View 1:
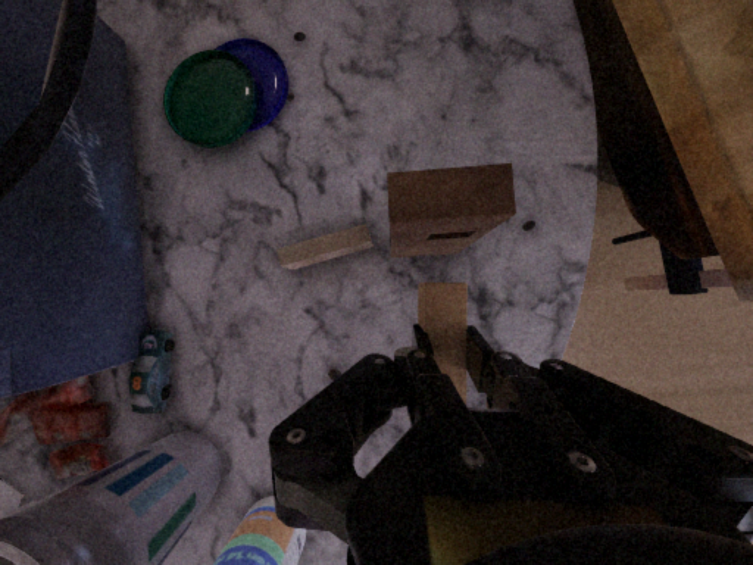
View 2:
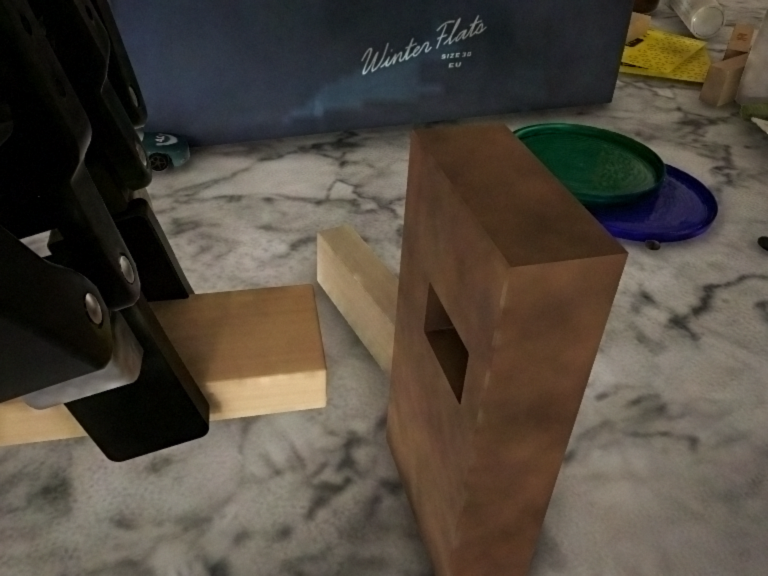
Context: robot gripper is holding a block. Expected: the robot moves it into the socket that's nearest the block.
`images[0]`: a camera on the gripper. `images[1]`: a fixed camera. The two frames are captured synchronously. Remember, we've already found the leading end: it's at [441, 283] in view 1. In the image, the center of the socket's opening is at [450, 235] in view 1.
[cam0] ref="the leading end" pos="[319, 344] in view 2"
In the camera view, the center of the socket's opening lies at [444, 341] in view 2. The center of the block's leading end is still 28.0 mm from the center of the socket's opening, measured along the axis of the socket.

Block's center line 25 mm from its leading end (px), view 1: [441, 325]
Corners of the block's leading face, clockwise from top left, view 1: [418, 283], [425, 282], [467, 283], [456, 283]
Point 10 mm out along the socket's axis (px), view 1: [451, 252]
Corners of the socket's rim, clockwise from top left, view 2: [429, 280], [469, 353], [460, 406], [423, 331]
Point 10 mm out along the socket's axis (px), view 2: [403, 347]
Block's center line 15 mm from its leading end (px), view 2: [253, 351]
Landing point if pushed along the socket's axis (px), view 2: [434, 327]
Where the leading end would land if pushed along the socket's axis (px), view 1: [438, 237]

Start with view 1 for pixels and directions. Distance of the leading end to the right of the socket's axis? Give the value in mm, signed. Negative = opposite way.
-6.7

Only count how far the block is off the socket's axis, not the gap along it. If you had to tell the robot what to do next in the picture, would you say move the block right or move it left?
I'd say move it right.

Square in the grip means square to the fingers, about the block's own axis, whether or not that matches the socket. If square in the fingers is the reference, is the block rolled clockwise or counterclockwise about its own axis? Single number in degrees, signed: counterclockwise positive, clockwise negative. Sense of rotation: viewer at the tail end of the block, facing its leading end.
-10

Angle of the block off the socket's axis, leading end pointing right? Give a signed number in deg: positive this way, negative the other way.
4

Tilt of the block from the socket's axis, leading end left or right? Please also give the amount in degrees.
4 degrees right

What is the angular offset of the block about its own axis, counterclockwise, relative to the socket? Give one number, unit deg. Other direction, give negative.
-11

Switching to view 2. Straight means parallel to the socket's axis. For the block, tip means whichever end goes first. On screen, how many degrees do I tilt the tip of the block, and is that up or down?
2°, up

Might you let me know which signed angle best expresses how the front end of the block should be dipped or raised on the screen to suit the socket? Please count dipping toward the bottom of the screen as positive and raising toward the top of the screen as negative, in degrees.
-2°
